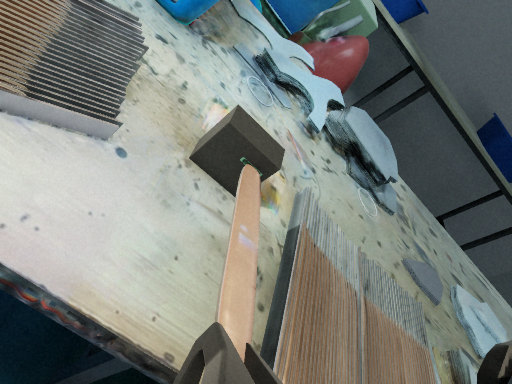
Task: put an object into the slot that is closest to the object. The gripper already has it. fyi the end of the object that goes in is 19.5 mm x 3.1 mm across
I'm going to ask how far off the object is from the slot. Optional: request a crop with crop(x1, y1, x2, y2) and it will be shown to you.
crop(170, 110, 290, 230)
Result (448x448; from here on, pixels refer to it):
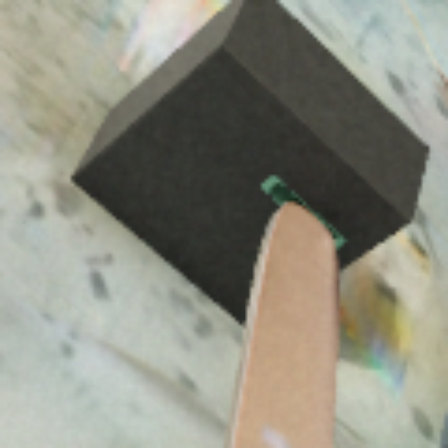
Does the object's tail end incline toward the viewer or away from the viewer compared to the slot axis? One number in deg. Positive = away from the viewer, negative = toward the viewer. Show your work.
Leading end at (306, 218)
50 mm back along its center line: (296, 321)
If it were straight, that would be at (259, 359)
The difference has a component of 42.2 px toward the viewer
At about 3.55 px/mm, that's 42.2 / 3.55 = 11.9 mm
Its tail end leans asin(11.9 / 50) = 14° that way, so its leading end points away from the viewer
Final answer: -14
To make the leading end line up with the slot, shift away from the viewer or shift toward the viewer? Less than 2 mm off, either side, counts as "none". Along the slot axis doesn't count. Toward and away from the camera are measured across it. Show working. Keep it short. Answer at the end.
Leading end at (306, 218), slot at (303, 213)
Gap along the axis ≈ 6.6 mm
Pushed straight in, it lands at (312, 202)
Its miss has a component of 13.7 px toward the viewer
Scale that way ≈ 3.32 px/mm
Offset = 13.7 / 3.32 = 4.1 mm
Final answer: away
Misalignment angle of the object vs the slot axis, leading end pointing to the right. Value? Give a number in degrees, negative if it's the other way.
-5
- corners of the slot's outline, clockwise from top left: (266, 190), (278, 181), (339, 236), (327, 245)
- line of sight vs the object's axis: 25°
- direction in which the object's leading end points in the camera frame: [0.04, -0.47, 0.88]
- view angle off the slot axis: 38°
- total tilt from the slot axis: 15°
